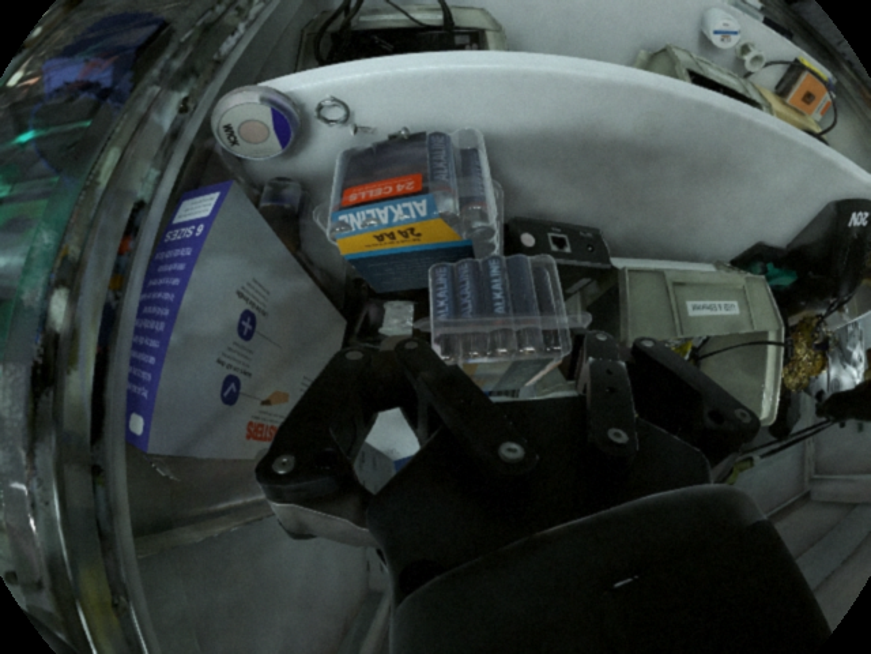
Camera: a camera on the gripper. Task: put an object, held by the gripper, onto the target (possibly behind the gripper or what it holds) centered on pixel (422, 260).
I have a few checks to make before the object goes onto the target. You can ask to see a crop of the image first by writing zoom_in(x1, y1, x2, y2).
zoom_in(170, 140, 600, 570)
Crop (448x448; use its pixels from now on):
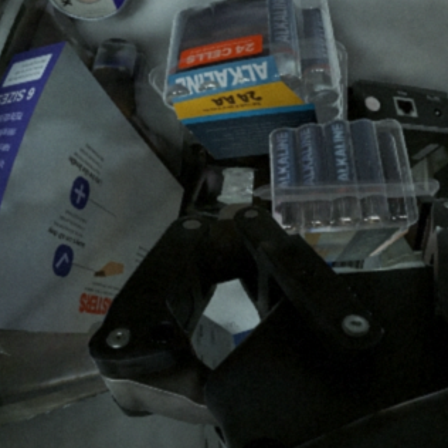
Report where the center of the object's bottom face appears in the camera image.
x=329, y=155
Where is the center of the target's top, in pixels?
x=263, y=125
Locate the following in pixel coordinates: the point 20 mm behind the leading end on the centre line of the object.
x=333, y=195
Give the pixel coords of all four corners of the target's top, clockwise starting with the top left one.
x=158, y=99, x=339, y=71, x=340, y=146, x=215, y=161
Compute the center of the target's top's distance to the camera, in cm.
16.9 cm
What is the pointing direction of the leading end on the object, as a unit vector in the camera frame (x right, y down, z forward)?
[-0.04, -0.93, 0.37]
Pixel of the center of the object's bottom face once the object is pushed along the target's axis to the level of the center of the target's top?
x=326, y=128
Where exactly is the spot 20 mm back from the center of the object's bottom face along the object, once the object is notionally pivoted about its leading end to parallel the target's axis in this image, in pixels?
x=333, y=196
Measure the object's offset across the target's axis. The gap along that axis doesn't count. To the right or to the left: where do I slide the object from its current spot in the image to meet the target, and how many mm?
To the left, 29.6 mm
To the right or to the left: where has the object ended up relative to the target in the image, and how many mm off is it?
To the right, 29.6 mm
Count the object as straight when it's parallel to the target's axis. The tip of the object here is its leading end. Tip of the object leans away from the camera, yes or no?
Yes
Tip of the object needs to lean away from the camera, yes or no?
No
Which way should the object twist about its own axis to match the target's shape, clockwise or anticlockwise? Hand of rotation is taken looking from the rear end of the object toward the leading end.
anticlockwise
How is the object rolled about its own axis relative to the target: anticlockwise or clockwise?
clockwise
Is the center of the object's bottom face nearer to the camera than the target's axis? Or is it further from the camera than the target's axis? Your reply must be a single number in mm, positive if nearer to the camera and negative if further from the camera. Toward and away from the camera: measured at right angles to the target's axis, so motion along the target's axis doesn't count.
-8.8
